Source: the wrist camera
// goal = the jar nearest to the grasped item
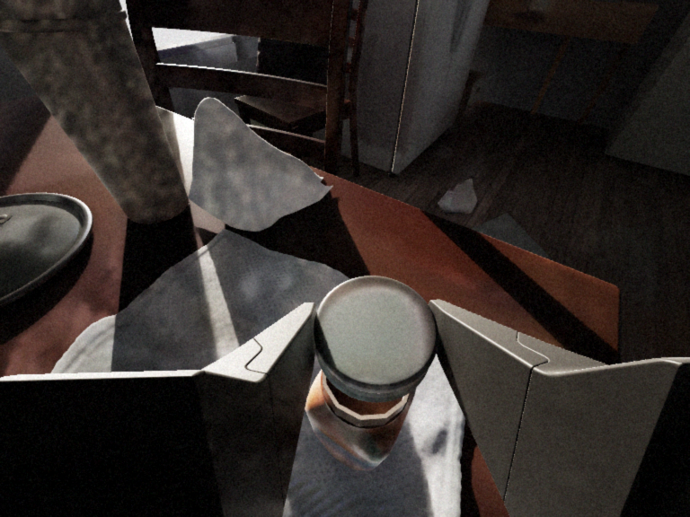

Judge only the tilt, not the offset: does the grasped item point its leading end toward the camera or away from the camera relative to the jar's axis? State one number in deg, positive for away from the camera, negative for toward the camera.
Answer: 3
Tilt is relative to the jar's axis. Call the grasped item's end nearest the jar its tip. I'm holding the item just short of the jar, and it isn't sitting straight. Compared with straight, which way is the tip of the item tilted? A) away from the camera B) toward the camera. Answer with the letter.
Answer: A
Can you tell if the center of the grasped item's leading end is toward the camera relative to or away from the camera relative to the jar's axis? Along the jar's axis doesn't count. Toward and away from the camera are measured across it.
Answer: away
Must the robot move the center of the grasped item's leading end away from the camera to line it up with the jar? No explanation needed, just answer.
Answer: no
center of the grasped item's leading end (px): (372, 340)
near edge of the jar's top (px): (357, 418)
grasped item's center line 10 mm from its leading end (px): (375, 328)
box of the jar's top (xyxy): [322, 329, 412, 420]
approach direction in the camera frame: [-0.03, 0.69, 0.73]
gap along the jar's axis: 14.8 mm
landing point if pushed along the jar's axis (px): (369, 358)
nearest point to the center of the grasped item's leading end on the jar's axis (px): (370, 352)
